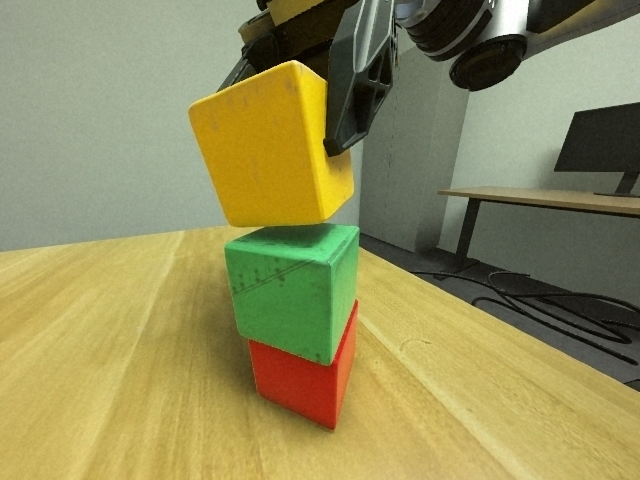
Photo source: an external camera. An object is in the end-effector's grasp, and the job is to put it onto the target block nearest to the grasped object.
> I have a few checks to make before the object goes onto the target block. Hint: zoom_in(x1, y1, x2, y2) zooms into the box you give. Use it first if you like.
zoom_in(190, 50, 480, 340)
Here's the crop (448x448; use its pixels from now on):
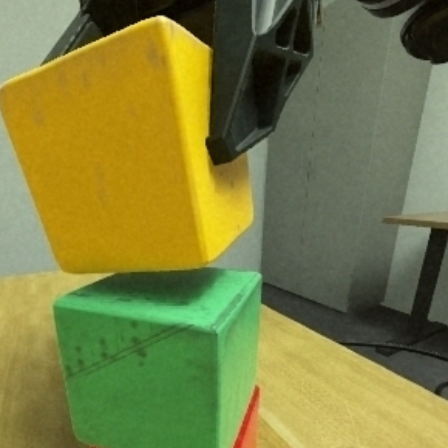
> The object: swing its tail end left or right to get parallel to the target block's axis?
right
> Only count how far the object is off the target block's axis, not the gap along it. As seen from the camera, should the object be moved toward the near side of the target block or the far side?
near
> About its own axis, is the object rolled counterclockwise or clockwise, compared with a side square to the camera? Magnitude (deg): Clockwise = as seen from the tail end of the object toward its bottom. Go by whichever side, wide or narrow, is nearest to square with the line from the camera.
31° clockwise
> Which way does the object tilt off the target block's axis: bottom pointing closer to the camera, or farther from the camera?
farther
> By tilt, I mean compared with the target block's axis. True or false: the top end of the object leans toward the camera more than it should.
True
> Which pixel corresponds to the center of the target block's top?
(169, 283)
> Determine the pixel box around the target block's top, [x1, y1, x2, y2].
[46, 259, 263, 328]
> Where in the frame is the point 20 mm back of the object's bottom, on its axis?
(149, 169)
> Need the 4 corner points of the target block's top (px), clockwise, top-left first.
(46, 299), (143, 259), (263, 270), (220, 328)
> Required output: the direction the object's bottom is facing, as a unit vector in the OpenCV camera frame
[0.18, 0.91, 0.38]
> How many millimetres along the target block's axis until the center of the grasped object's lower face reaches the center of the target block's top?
7.5 mm
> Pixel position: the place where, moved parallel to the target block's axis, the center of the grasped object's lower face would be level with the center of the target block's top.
(168, 274)
